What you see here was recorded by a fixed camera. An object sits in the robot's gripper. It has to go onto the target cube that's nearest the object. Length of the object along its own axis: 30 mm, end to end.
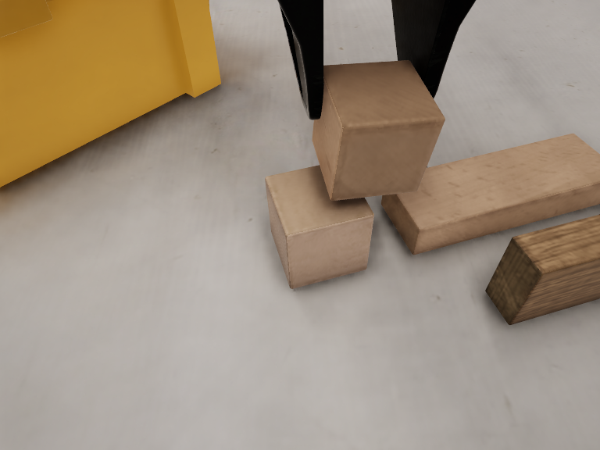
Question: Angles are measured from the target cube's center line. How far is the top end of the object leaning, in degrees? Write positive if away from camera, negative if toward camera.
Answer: -4°

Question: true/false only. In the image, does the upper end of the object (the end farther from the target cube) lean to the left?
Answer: false

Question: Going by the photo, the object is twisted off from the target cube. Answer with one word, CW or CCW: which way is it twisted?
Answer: CW

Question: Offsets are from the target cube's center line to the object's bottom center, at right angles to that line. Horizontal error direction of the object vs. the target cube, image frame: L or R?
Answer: R

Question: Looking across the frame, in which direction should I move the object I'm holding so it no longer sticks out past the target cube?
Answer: To the left.

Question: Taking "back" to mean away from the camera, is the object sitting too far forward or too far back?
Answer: too far back
